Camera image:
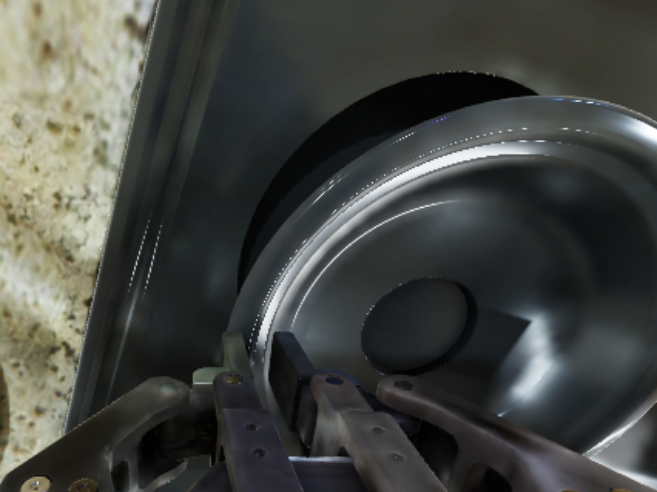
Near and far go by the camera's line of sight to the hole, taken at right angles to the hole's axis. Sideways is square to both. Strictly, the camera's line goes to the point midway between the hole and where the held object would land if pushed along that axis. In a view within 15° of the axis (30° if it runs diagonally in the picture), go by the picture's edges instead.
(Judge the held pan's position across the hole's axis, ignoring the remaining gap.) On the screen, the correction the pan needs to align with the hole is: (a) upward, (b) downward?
(a) upward
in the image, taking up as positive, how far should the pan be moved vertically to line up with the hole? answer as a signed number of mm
+17.1 mm
